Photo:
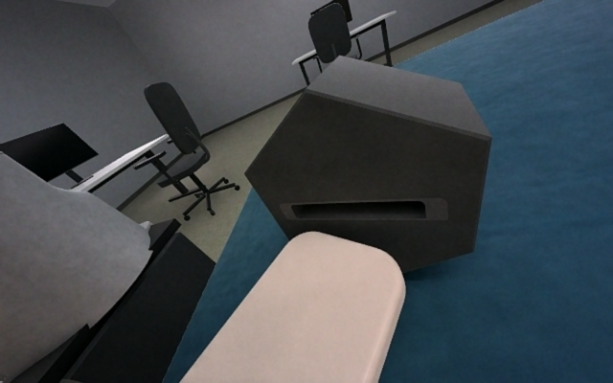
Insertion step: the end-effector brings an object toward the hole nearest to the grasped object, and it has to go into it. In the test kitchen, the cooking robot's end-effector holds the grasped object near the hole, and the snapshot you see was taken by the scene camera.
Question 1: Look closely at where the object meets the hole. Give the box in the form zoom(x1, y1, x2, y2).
zoom(230, 113, 500, 383)
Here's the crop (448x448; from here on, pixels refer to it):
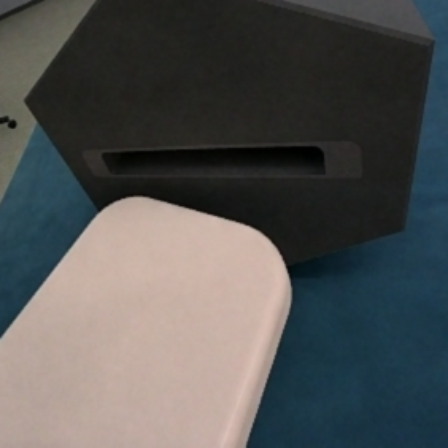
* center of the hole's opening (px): (197, 162)
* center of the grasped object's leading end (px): (193, 214)
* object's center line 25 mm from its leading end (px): (140, 306)
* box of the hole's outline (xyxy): [98, 143, 325, 174]
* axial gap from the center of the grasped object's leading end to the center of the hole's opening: 7.1 mm
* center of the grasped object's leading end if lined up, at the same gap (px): (191, 185)
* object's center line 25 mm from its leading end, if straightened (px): (169, 318)
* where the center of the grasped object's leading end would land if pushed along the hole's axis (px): (199, 191)
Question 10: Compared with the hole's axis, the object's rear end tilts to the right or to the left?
left
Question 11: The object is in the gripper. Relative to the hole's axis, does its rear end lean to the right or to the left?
left
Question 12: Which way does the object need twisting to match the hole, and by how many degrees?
Clockwise, 2°
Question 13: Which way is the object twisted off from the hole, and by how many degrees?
Counterclockwise, 2°
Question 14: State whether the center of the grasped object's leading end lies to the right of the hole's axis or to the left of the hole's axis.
right
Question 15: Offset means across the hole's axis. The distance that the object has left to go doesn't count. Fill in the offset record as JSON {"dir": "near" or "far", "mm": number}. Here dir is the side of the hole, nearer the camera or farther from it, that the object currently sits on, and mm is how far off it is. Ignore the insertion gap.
{"dir": "far", "mm": 11.2}
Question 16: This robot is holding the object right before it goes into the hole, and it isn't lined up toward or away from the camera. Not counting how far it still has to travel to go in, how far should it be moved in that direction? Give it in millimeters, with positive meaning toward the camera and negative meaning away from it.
+11.2 mm
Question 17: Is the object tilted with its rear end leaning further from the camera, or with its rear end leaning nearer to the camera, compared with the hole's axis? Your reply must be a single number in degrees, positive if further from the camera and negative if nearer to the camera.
5
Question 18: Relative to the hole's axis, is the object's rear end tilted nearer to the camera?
no
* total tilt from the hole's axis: 15°
